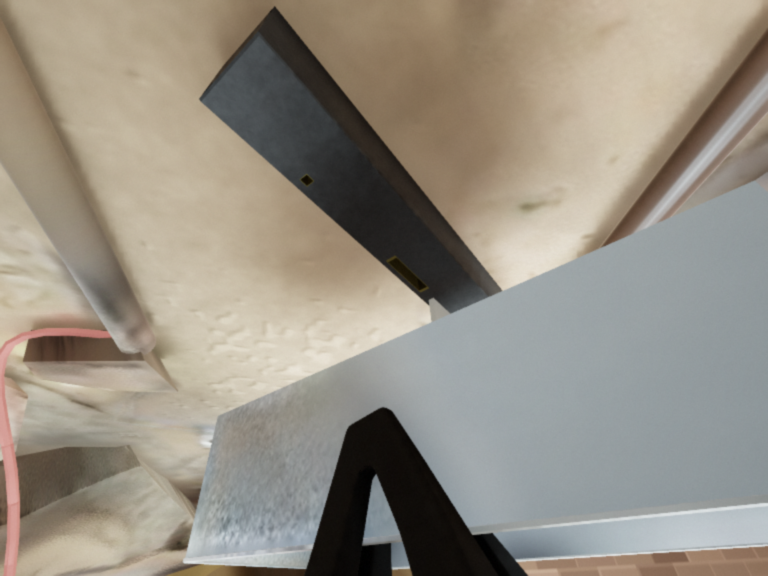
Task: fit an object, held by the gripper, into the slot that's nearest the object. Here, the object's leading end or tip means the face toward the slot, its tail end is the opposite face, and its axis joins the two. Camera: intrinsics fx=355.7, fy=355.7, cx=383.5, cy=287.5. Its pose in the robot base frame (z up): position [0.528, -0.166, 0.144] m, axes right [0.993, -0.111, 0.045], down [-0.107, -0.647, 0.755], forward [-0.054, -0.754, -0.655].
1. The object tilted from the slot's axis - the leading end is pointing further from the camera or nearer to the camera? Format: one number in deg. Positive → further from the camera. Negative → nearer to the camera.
0
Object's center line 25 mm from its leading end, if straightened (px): (453, 356)
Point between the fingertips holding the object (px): (373, 419)

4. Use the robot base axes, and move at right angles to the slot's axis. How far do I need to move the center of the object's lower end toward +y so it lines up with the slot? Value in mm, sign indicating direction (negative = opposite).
14.4
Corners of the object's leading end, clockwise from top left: (428, 300), (433, 297), (458, 320), (454, 322)
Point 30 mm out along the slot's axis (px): (414, 327)

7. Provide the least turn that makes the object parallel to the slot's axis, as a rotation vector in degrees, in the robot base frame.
[0, 1, 0]
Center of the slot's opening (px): (408, 275)
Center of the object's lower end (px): (444, 310)

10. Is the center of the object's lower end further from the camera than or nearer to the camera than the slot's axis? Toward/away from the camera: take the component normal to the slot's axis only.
Further

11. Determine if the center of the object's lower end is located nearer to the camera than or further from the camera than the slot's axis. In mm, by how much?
15.6 mm further
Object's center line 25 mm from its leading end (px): (452, 356)
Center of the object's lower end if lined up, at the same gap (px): (410, 295)
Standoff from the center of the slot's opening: 12.6 mm

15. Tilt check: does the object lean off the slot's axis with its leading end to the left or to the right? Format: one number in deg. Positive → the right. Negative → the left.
1

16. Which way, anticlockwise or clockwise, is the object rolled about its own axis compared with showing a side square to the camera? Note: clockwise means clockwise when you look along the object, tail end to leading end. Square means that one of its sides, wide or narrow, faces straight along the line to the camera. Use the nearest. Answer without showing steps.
Anticlockwise

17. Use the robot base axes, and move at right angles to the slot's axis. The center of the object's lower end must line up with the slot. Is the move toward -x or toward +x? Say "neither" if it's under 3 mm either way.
-x
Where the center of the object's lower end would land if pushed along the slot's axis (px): (440, 291)

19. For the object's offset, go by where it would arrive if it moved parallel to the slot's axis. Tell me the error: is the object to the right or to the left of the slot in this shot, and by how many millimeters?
To the right, 14.1 millimeters

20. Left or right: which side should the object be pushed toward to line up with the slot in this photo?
left
